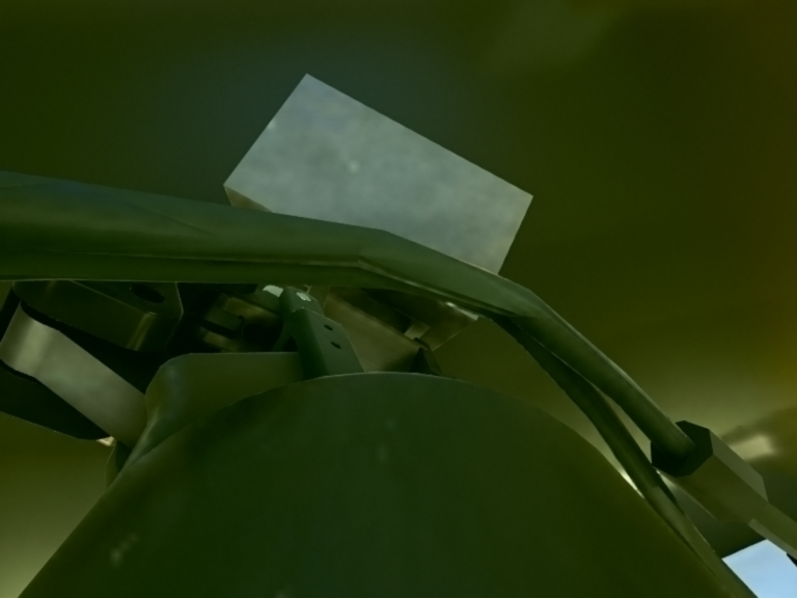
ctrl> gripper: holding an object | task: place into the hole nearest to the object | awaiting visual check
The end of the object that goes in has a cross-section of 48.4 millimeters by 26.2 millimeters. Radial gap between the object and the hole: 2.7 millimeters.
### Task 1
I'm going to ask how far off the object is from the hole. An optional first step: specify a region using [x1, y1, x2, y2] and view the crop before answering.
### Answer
[230, 190, 590, 550]
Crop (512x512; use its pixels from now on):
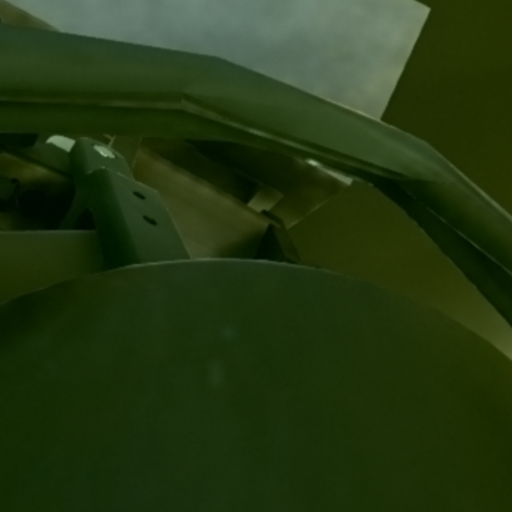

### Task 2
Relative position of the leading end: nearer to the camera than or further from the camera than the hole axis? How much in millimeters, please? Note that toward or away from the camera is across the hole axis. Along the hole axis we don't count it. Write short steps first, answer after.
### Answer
Leading end at (196, 189), hole at (176, 157)
Gap along the axis ≈ 10.3 mm
Pushed straight in, it lands at (213, 158)
Its miss has a component of 16.4 px nearer to the camera
Scale that way ≈ 0.92 px/mm
Offset = 16.4 / 0.92 = 17.8 mm
Answer: 17.8 mm nearer

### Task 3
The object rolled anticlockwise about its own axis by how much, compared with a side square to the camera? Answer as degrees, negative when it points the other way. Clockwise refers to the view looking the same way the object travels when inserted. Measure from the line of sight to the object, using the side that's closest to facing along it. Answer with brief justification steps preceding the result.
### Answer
Across its leading end, its midline runs from (122, 146) to (266, 231)
Square to the camera, that would run from (121, 150) to (271, 228)
So it's rolled about 9° clockwise
Answer: -9

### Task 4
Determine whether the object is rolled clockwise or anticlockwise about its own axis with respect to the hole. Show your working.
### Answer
Across its leading end, its midline runs from (122, 146) to (266, 231)
Matched to the hole, that would run from (121, 150) to (271, 228)
So it's rolled about 11° clockwise
Answer: clockwise

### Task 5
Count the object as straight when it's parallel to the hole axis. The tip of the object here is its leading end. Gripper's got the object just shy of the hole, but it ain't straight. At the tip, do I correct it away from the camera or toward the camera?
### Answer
Toward

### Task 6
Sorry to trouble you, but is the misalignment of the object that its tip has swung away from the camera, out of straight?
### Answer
Yes

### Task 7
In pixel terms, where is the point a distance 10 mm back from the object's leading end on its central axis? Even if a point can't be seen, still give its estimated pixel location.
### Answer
(180, 220)

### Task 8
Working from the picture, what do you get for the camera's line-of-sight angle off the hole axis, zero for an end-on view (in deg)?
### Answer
75

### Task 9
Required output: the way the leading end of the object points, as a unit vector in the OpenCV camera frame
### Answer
[0.42, -0.83, 0.38]
